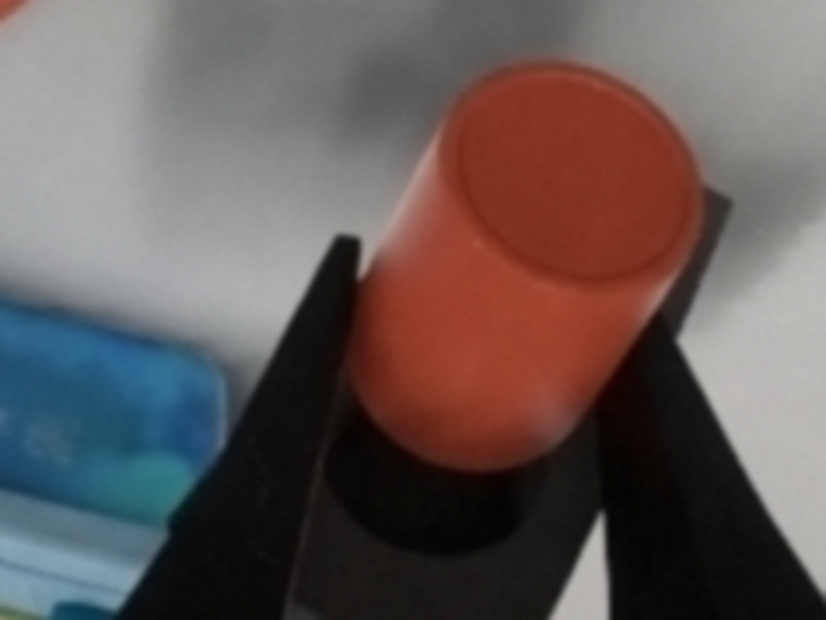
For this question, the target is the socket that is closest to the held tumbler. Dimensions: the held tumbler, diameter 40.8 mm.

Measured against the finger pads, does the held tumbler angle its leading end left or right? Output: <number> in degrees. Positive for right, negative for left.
-1
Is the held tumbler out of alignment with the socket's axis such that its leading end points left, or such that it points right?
Left
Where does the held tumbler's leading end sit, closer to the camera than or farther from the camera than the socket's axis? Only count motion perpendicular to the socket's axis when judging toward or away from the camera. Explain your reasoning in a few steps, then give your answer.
Leading end at (473, 346), socket at (435, 448)
Gap along the axis ≈ 27.1 mm
Pushed straight in, it lands at (442, 426)
Its miss has a component of 22.6 px farther from the camera
Scale that way ≈ 4.74 px/mm
Offset = 22.6 / 4.74 = 4.8 mm
Final answer: Farther
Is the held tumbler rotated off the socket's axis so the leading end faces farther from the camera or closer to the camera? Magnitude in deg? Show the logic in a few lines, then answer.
Leading end at (473, 346)
50 mm back along its center line: (569, 183)
If it were straight, that would be at (562, 115)
The difference has a component of 54.3 px closer to the camera
At about 5.63 px/mm, that's 54.3 / 5.63 = 9.6 mm
Its tail end leans asin(9.6 / 50) = 11° that way, so its leading end points farther from the camera
Final answer: 11° farther
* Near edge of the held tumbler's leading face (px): (426, 460)
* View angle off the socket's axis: 29°
